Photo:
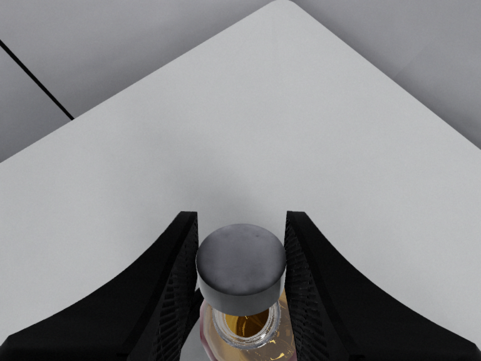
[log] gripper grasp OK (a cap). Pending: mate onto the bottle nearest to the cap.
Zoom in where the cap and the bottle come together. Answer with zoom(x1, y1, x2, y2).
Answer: zoom(140, 161, 340, 361)
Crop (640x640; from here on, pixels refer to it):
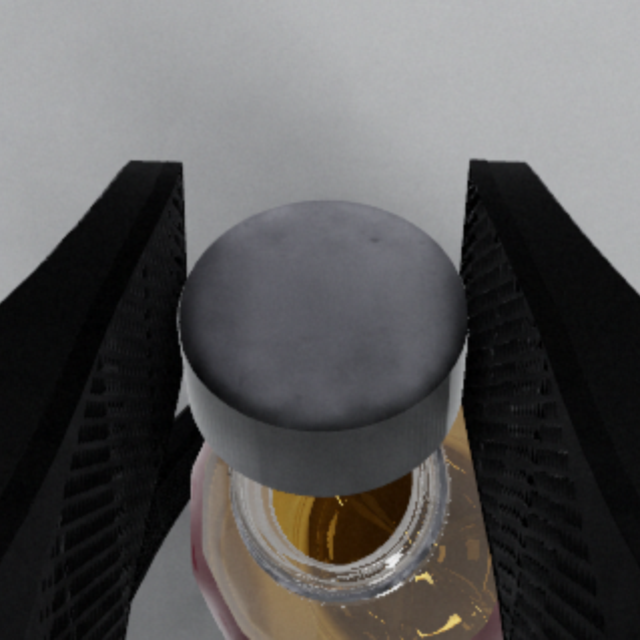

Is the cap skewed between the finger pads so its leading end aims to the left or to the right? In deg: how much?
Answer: 2 degrees right

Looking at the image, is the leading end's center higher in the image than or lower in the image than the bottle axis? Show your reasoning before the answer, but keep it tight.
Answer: Leading end at (325, 373), bottle at (327, 469)
Gap along the axis ≈ 25.1 mm
Pushed straight on, it lands at (348, 408)
Its miss has a component of 60.6 px toward the top of the picture
Scale that way ≈ 8.14 px/mm
Offset = 60.6 / 8.14 = 7.4 mm
=> higher

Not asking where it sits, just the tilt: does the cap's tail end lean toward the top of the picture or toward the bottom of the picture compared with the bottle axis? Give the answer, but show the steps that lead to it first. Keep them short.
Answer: Leading end at (325, 373)
10 mm back along its center line: (323, 313)
If it were straight, that would be at (313, 355)
The difference has a component of 44.0 px toward the top of the picture
At about 9.74 px/mm, that's 44.0 / 9.74 = 4.5 mm
Its tail end leans asin(4.5 / 10) = 27° that way, so its leading end points toward the bottom of the picture
=> up

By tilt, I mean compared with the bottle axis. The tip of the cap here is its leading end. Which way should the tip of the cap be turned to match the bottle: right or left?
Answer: Right

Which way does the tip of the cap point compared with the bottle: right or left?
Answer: Left

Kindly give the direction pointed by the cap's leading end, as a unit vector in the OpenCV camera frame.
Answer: [0.02, 0.79, 0.61]

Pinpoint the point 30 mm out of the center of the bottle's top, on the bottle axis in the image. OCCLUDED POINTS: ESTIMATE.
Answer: (293, 438)

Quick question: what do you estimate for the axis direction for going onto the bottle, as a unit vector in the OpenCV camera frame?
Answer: [0.12, 0.43, 0.89]

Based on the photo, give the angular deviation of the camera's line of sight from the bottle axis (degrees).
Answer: 9

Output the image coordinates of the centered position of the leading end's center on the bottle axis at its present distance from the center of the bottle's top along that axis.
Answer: (300, 444)

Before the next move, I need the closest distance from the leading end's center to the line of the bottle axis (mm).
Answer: 7.9
